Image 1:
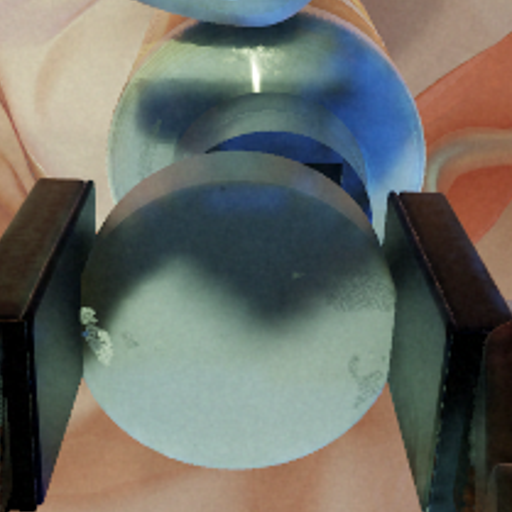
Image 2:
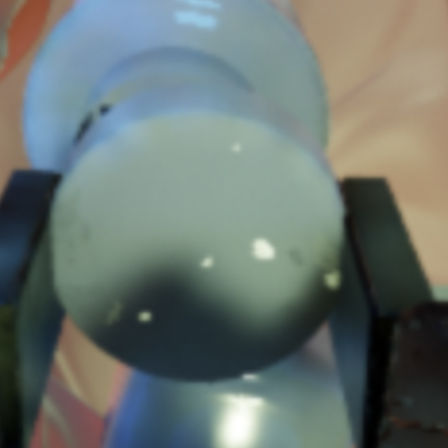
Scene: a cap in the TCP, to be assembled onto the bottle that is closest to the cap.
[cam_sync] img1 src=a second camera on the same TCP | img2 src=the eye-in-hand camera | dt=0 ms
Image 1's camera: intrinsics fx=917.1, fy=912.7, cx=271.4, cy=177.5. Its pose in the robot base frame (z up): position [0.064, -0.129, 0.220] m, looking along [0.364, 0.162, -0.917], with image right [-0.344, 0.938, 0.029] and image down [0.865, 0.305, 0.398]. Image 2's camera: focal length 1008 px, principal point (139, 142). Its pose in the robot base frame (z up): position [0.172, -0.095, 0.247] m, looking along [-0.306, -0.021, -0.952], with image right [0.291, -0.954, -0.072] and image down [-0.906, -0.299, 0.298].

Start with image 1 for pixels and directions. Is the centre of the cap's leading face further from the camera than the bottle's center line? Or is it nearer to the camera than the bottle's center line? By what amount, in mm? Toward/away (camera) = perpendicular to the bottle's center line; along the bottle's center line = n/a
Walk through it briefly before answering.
Image 1: leading end at (237, 292), bottle at (270, 226)
Image 2: leading end at (197, 217), bottle at (169, 168)
Let g be the gap along the axis, d the offset away from image 1's camera, and s the offset to the right in image 1
s ≈ -4.8 mm
In image 1 it looks 8.4 mm out along the axis: 0.45 g + 0.89 d + 0.03 s = 8.4
In image 2 it looks 6.2 mm out along the axis: 0.33 g - 0.93 d + 0.18 s = 6.2
Solving: g = 20.0 mm, d = -0.5 mm
=> Nearer, 0.5 mm
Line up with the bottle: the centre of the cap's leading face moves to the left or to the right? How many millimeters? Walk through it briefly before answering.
Leading end at (237, 292), bottle at (270, 226)
Gap along the axis ≈ 20.3 mm
Pushed straight on, it lands at (238, 224)
Its miss has a component of 31.9 px to the left
Scale that way ≈ 6.62 px/mm
Offset = 31.9 / 6.62 = 4.8 mm
=> Right, 4.8 mm
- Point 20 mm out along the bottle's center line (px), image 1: (274, 294)
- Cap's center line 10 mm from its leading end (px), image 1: (237, 331)
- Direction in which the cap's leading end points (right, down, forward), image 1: [-0.03, -0.35, 0.94]
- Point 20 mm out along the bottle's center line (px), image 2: (162, 215)
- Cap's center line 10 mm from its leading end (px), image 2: (196, 250)
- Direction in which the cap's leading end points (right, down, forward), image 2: [0.07, -0.35, 0.93]
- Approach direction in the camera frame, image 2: [0.07, -0.30, 0.95]
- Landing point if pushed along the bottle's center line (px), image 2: (199, 170)
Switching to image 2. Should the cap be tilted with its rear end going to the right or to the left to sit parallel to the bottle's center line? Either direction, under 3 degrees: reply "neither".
neither
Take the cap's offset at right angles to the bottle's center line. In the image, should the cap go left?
Yes
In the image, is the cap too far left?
No
